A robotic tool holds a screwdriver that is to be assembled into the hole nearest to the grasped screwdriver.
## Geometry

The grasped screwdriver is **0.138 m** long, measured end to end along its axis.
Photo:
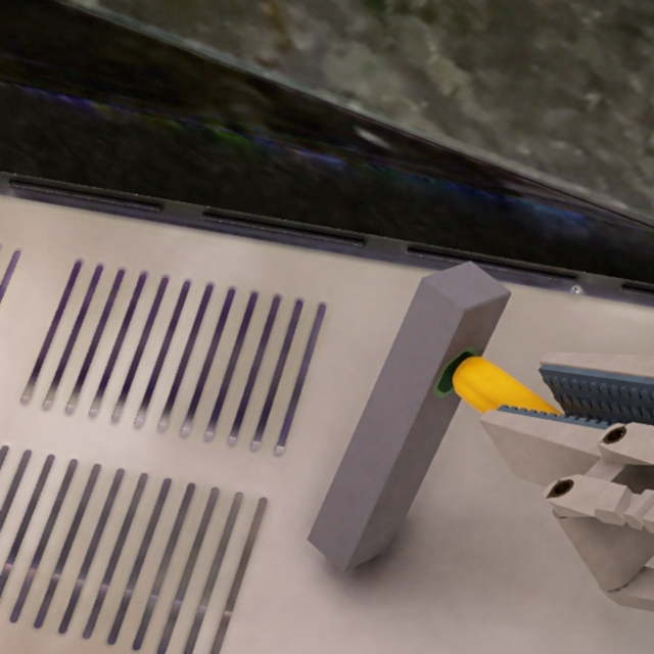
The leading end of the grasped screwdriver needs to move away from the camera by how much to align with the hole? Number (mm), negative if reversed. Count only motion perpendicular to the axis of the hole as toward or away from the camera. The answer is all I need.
3.4
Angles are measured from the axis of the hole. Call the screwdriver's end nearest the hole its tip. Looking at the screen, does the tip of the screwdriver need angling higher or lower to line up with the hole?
Higher
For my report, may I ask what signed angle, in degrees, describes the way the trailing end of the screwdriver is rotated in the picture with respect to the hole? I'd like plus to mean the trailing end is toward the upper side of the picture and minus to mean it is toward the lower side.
+2°
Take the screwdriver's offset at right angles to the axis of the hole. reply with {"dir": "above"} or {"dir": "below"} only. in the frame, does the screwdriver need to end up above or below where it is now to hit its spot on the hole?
{"dir": "below"}
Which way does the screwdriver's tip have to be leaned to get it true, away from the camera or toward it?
Toward
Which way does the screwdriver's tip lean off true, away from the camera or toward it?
Away
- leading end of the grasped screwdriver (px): (462, 370)
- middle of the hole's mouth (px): (455, 372)
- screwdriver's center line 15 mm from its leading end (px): (503, 400)
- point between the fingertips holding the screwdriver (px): (539, 415)
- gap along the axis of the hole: 2.5 mm
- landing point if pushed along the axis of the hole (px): (455, 364)
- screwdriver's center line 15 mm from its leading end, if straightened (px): (503, 402)
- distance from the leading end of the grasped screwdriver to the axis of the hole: 3.8 mm
